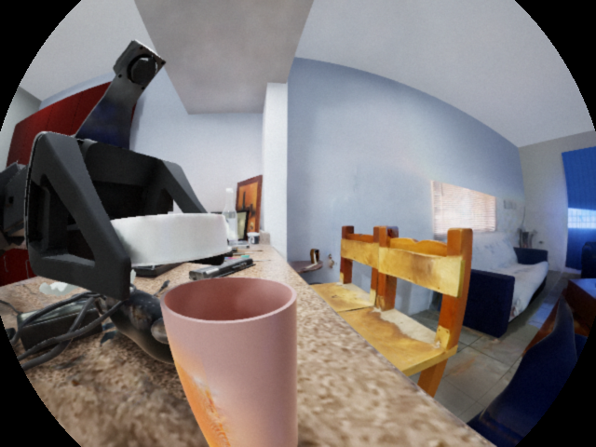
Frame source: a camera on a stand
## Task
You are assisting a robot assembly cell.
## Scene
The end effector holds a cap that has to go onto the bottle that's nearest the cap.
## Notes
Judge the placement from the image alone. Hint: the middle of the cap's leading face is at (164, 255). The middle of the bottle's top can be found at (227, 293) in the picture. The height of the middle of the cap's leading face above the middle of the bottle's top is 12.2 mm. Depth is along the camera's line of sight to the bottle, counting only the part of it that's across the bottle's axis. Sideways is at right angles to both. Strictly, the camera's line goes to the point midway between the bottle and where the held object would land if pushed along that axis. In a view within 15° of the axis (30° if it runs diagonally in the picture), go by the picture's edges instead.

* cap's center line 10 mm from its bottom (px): (162, 231)
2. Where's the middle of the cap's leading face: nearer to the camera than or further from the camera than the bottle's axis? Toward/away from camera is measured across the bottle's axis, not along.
further
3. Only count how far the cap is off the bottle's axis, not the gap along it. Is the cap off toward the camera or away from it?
away
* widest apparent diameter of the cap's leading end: 134 px
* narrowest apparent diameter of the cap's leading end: 14 px
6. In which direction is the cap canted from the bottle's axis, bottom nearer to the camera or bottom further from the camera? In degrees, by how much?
2° nearer
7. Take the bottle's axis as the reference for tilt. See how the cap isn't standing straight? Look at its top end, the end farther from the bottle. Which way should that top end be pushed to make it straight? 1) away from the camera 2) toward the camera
2
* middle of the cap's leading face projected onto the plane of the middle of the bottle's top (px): (167, 283)
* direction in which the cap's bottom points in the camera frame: [0.09, 1.00, 0.00]
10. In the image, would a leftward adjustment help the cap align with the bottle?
No
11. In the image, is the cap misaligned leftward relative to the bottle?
Yes
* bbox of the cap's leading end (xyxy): [98, 247, 231, 267]
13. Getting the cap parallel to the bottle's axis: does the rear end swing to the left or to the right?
right
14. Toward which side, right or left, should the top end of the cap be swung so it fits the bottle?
right
